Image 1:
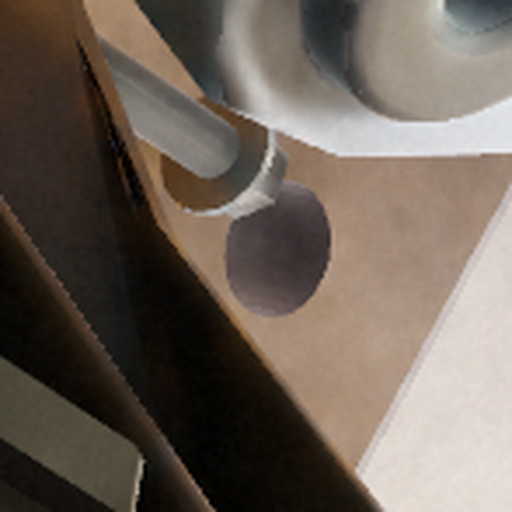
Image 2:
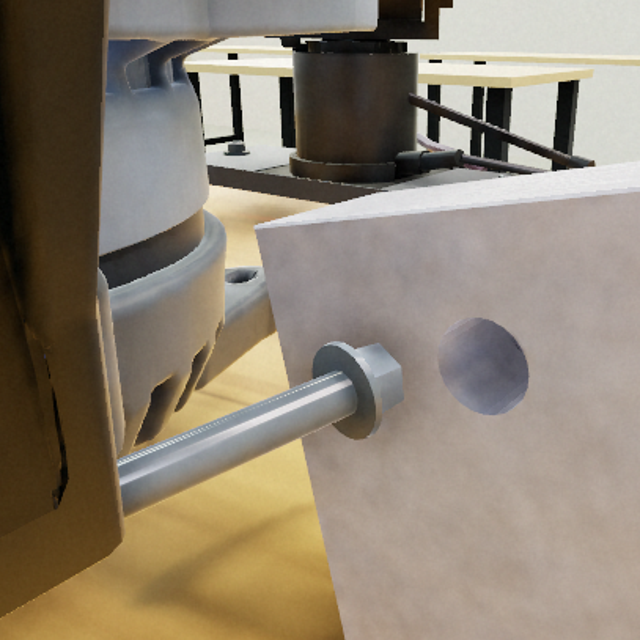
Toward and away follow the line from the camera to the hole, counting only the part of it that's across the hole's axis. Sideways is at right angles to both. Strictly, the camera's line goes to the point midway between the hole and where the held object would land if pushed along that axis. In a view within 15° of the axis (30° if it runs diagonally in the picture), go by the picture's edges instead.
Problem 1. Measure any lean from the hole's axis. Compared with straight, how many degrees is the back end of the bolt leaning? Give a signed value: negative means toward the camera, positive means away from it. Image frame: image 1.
-4°

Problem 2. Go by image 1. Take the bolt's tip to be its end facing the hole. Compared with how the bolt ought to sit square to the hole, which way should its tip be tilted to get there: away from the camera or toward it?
Toward it

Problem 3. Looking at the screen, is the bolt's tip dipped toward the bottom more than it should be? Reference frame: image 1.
Yes

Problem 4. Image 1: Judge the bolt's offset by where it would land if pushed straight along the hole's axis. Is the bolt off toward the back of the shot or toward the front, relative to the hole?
Toward the front

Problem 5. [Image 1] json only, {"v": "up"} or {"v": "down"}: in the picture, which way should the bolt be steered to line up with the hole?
{"v": "down"}
